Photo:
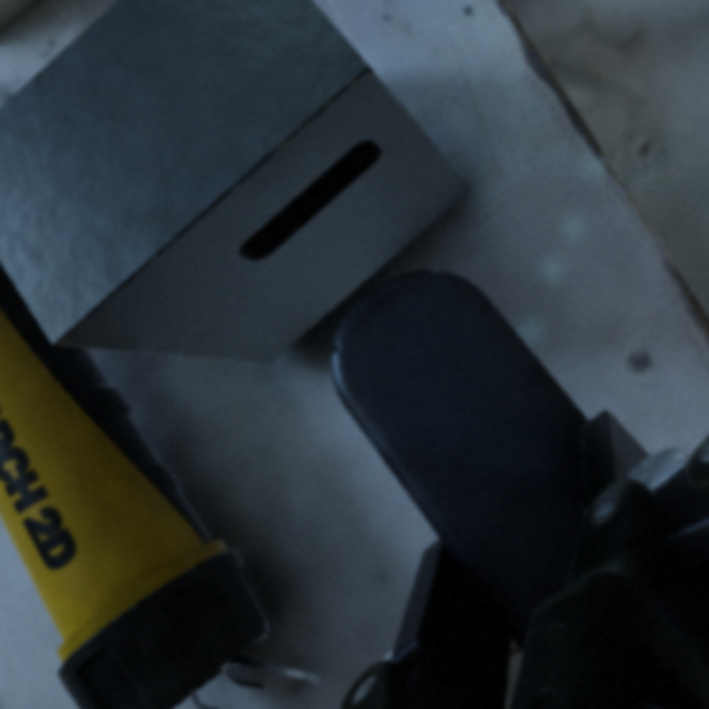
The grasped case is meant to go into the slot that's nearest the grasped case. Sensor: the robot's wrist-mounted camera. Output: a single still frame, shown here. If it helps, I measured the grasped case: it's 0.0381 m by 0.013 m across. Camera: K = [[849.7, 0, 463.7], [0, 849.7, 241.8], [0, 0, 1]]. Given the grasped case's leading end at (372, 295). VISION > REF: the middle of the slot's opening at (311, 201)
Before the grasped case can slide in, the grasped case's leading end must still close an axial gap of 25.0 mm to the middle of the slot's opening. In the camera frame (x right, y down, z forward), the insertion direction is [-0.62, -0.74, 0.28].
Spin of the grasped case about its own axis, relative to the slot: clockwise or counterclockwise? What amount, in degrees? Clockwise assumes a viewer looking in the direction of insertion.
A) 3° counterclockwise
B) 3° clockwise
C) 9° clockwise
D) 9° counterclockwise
C

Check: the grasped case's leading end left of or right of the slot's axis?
Left

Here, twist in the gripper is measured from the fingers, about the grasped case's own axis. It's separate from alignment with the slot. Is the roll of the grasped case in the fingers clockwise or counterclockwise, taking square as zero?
Clockwise

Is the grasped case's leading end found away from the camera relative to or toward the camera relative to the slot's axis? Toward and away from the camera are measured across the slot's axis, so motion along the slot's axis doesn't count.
Away

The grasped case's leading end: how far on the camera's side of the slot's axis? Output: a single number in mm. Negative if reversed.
-4

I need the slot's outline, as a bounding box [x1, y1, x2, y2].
[232, 135, 385, 263]

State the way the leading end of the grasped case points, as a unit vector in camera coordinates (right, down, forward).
[-0.61, -0.74, 0.26]

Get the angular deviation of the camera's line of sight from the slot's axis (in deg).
65°

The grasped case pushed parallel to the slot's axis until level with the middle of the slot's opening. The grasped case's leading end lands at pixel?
(308, 212)

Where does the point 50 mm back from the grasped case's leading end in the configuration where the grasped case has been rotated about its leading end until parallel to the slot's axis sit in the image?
(517, 480)
